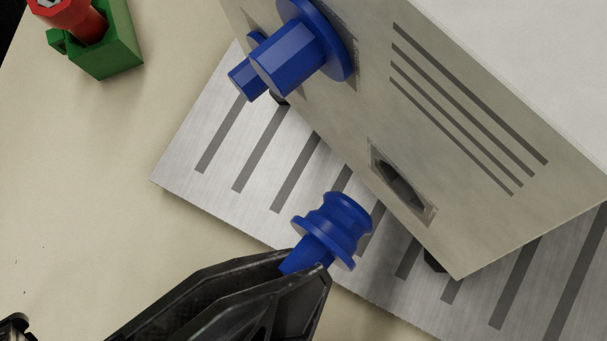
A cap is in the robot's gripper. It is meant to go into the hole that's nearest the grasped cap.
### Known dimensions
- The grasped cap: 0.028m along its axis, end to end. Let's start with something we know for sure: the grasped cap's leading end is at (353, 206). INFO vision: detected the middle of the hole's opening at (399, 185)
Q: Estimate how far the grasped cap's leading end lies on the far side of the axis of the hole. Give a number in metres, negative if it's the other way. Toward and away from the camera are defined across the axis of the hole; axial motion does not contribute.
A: 0.0039
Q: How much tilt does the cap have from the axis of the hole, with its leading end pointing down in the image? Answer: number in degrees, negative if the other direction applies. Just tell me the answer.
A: -10
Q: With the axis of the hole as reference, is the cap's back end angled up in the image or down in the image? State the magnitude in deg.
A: down, 10 degrees
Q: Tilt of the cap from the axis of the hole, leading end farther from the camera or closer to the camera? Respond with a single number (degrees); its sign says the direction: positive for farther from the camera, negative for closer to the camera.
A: 6
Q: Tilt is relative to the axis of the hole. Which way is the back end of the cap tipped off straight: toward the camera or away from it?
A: The back end is tipped toward the camera.
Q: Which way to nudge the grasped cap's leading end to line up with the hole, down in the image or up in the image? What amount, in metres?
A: down, 0.0042 m
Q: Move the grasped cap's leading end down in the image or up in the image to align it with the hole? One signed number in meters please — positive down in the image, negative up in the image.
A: 0.0042
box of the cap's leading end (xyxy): [330, 187, 376, 225]
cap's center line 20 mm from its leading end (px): (309, 259)
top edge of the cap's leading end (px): (330, 188)
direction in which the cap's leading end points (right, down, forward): [0.64, -0.74, 0.22]
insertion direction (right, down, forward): [0.76, -0.65, 0.09]
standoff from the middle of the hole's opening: 0.0138 m
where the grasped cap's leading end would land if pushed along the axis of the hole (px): (387, 176)
